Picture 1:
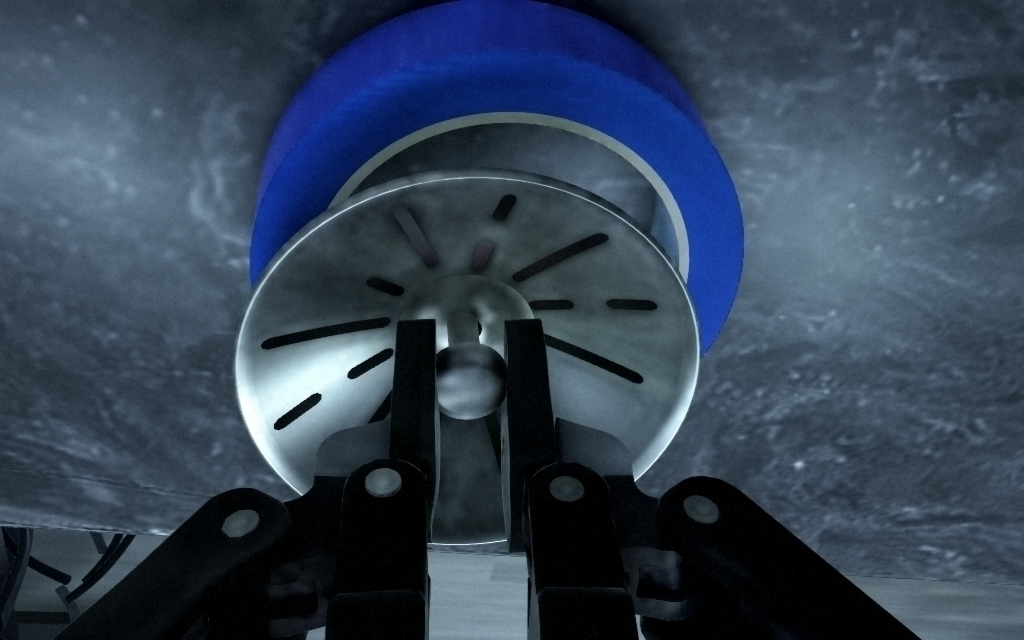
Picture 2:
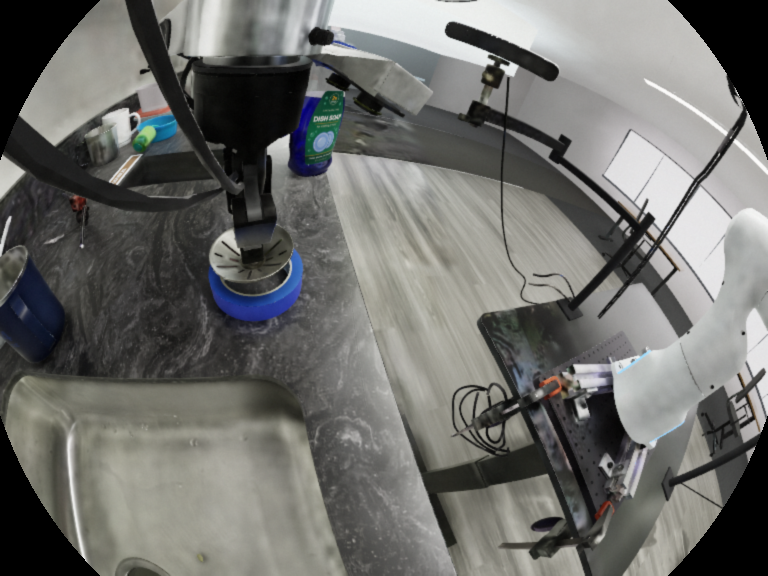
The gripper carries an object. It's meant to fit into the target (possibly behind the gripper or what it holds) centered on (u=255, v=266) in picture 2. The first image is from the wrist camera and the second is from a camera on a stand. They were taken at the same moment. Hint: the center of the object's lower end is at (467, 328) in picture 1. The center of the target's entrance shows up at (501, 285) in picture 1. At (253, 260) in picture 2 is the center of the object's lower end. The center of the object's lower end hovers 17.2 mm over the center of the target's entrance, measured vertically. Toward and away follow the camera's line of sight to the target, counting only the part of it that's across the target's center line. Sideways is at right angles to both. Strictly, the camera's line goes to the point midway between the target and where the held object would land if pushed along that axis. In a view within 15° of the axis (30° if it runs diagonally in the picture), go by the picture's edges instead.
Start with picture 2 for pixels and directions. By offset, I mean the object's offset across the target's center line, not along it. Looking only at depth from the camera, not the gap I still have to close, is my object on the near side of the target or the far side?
It's on the near side.
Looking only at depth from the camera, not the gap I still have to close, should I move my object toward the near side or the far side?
Toward the far side.
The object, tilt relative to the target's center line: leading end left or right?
right
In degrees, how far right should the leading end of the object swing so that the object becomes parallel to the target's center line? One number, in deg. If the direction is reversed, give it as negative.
-3.8
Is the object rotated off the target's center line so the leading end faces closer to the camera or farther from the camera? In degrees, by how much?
farther, 0.8 deg
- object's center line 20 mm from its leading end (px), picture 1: (473, 391)
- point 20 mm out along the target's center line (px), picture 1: (510, 345)
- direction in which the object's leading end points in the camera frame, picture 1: [-0.09, -0.56, 0.82]
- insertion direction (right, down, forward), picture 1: [-0.09, -0.62, 0.78]
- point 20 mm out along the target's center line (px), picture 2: (254, 252)
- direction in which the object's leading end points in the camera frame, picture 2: [-0.21, 0.63, 0.75]
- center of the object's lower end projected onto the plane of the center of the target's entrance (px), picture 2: (254, 272)
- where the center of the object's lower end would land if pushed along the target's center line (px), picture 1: (462, 276)
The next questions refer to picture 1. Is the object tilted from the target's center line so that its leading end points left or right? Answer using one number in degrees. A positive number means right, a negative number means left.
0.1
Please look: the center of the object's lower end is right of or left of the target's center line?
left
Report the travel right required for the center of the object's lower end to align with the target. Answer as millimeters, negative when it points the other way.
8.0
